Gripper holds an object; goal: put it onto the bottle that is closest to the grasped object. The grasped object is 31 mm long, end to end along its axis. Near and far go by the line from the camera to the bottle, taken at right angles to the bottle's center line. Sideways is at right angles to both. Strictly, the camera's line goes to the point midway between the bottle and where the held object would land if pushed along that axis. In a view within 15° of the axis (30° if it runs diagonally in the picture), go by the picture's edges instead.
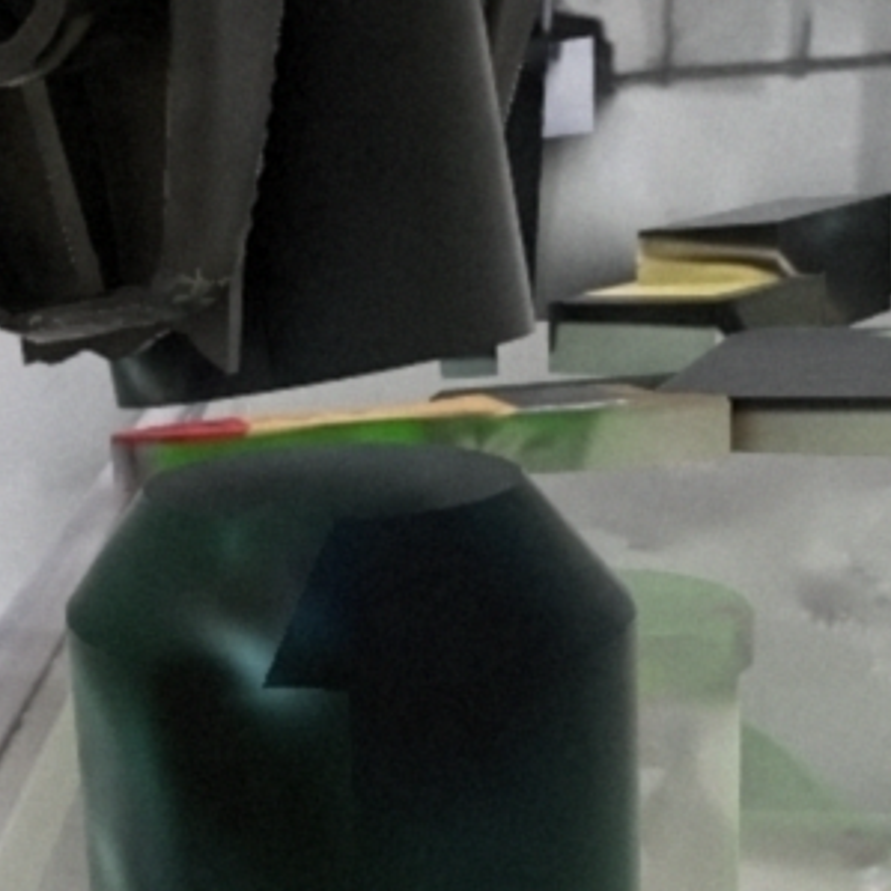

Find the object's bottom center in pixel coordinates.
[315, 369]
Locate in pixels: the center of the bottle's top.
[323, 477]
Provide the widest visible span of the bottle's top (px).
410 px
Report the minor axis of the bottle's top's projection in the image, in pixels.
83 px
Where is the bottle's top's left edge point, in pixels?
[129, 485]
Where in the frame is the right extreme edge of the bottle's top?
[539, 467]
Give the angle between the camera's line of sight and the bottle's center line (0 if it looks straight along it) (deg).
78°
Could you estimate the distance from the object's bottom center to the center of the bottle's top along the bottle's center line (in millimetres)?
5.8 mm
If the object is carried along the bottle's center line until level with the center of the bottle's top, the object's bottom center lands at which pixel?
[320, 474]
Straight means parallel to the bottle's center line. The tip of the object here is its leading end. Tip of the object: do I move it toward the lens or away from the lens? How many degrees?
Away from the lens, 4°
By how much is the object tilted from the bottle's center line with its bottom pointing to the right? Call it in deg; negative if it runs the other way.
7
